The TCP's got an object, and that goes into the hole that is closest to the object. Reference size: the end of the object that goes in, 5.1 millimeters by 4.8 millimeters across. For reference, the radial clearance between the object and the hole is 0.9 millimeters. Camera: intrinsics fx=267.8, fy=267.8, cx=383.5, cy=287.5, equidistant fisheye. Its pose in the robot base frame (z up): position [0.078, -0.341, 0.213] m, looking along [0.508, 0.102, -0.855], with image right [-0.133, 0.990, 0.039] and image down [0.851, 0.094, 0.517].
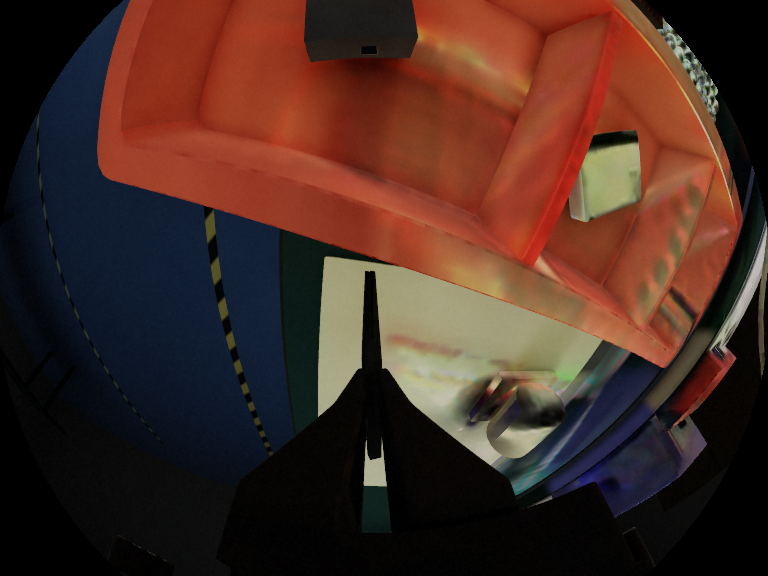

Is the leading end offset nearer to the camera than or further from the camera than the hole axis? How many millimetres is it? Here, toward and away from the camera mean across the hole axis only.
0.5 mm nearer
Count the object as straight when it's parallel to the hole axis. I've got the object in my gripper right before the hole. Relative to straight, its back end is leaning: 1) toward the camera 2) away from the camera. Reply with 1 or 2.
1
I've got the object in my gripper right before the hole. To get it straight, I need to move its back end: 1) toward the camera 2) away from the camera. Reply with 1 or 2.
2
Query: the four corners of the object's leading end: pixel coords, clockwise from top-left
(364, 270), (371, 270), (375, 271), (368, 271)
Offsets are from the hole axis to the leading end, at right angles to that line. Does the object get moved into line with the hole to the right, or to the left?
right
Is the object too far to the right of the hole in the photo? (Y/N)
N
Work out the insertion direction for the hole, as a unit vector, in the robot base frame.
[-0.94, -0.18, -0.27]
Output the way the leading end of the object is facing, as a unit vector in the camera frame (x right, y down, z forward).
[-0.01, -0.99, -0.13]
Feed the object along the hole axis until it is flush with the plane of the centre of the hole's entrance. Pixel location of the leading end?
(355, 50)
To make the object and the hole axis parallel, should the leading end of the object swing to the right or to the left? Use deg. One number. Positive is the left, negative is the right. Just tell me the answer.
4
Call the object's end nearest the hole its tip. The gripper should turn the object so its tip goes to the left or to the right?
So the tip goes to the left.
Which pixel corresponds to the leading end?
(370, 271)
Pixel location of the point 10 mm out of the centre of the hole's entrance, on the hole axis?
(370, 68)
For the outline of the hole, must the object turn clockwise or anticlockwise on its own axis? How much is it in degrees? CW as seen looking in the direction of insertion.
Hard to tell from this view: probably between 12 degrees clockwise and 24 degrees anticlockwise. A closer look or another angle would help.
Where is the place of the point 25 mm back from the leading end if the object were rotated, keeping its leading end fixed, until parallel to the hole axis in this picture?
(374, 329)
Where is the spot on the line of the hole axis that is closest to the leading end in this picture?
(384, 269)
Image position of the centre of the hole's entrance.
(369, 50)
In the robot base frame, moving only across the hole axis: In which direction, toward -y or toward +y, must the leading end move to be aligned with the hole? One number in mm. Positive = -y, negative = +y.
-5.5
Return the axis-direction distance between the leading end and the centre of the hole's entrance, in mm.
95.3
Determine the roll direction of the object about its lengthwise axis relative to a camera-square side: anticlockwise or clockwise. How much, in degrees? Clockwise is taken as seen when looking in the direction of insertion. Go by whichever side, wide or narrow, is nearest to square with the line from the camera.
Can't tell exactly from this view: somewhere between 30 degrees clockwise and 7 degrees anticlockwise. I'd look again from closer, or from another side.
